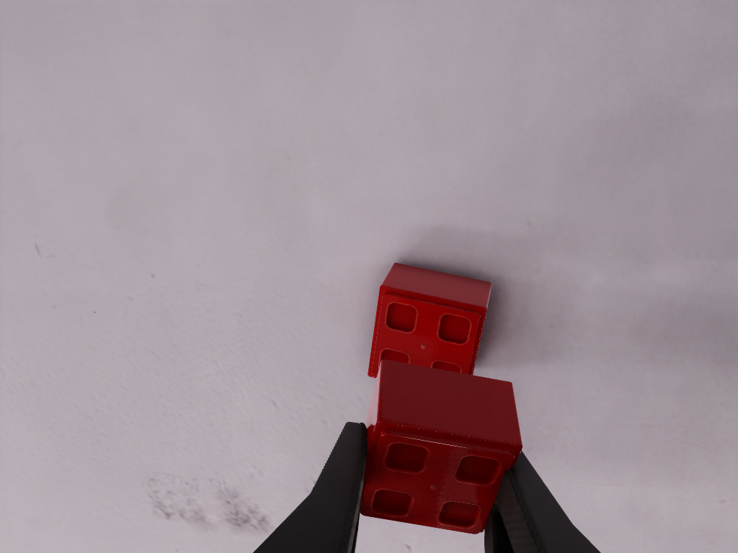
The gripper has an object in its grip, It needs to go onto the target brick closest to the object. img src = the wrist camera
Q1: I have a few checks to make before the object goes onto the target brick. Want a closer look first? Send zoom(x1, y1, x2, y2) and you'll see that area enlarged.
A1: zoom(270, 243, 580, 553)
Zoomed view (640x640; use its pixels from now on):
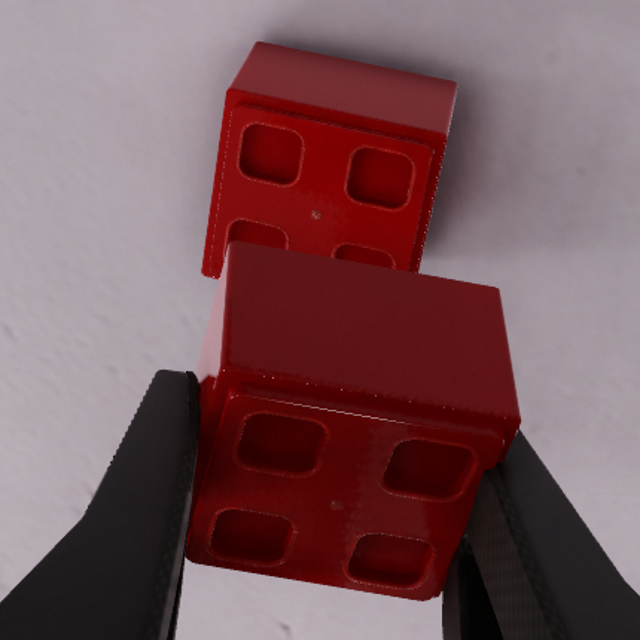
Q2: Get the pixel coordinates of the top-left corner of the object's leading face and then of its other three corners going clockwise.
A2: (229, 238), (501, 287), (427, 464), (182, 422)
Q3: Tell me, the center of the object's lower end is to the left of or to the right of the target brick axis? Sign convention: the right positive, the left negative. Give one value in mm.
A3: 8
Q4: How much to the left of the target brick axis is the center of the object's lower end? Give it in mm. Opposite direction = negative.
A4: -8
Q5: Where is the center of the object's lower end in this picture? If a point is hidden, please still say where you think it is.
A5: (334, 358)
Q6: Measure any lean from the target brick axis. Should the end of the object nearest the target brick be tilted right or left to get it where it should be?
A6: right
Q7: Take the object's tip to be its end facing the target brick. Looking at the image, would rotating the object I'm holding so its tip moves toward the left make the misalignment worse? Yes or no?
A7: Yes
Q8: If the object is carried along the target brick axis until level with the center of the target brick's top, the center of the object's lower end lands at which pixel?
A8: (370, 227)
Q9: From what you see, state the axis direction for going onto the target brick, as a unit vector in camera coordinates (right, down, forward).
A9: [0.24, -0.37, 0.90]
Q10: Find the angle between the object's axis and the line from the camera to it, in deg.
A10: 46
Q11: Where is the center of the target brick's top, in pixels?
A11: (316, 214)
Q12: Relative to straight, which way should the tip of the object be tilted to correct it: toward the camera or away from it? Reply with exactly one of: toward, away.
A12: away
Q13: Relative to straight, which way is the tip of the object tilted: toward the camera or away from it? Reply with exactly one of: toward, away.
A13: toward
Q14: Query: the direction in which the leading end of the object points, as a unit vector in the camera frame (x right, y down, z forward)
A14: [0.06, -0.56, 0.82]
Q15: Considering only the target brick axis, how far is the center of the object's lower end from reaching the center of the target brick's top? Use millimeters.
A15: 33 mm
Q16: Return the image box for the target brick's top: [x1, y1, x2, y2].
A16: [206, 102, 436, 323]
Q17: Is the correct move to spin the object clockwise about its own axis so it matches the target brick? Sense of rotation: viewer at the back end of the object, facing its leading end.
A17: no
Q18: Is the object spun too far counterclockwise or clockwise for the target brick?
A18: Clockwise
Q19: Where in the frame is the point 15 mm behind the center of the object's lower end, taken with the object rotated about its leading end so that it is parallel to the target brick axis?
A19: (312, 435)
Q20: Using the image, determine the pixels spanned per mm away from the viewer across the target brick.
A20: 6.2
